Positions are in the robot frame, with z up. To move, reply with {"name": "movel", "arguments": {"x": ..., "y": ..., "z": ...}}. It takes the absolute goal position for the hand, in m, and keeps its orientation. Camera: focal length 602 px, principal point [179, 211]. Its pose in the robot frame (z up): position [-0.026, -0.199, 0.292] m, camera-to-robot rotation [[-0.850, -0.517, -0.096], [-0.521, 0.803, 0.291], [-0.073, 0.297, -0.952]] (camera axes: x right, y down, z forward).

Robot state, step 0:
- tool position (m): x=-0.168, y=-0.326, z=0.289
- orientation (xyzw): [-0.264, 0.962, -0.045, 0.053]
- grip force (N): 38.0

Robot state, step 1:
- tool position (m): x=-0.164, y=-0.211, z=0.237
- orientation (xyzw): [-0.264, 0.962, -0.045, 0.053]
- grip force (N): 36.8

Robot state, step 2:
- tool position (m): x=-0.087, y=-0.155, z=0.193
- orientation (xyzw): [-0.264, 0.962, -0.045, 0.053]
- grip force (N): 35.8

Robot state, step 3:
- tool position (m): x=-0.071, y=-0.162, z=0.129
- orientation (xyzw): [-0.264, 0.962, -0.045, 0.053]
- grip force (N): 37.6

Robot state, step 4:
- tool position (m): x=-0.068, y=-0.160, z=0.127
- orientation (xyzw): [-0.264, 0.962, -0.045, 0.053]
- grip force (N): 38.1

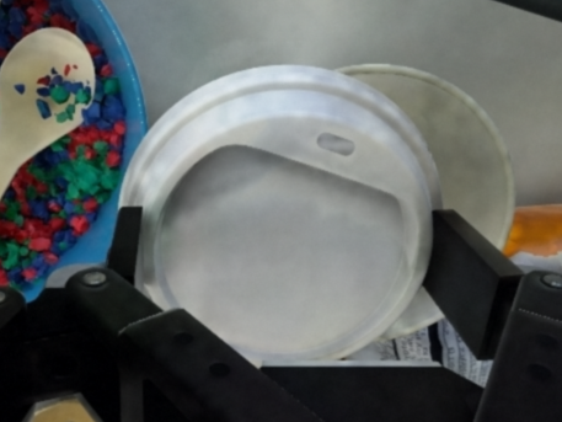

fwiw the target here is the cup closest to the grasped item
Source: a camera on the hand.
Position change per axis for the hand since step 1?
x=0.096, y=0.051, z=-0.110
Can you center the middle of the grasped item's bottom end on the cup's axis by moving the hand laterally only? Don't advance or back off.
{"name": "movel", "arguments": {"x": -0.091, "y": -0.175, "z": 0.127}}
